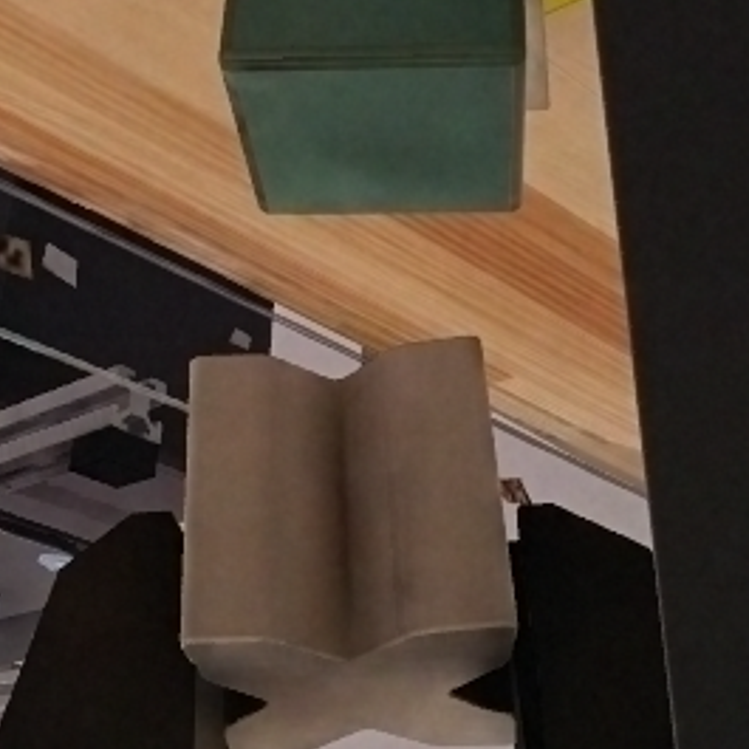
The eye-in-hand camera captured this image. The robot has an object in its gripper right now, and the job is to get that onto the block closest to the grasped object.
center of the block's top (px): [379, 145]
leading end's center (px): [346, 419]
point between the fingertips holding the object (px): [358, 588]
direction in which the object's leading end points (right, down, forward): [0.01, -0.72, 0.69]
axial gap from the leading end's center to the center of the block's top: 29 mm
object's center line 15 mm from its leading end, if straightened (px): [340, 591]
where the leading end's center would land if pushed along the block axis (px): [356, 145]
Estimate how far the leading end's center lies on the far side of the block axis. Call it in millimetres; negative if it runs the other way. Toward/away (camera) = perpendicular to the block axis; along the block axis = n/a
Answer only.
0
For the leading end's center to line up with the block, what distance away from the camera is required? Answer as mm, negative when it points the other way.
0
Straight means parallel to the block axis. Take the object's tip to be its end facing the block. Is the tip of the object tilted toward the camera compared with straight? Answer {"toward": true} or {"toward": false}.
{"toward": false}
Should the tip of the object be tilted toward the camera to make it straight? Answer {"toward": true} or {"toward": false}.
{"toward": true}
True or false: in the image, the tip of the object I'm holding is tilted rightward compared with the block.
False
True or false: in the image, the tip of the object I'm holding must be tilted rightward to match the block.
True
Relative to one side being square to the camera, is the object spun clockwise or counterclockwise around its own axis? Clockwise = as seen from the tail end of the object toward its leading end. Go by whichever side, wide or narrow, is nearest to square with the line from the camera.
counterclockwise
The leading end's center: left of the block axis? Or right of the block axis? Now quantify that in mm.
left, 2 mm
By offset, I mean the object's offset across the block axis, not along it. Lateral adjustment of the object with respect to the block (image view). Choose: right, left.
Right
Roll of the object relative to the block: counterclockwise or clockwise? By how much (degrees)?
counterclockwise, 0.3 deg
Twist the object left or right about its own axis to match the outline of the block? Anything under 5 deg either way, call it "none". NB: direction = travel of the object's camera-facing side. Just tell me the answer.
none
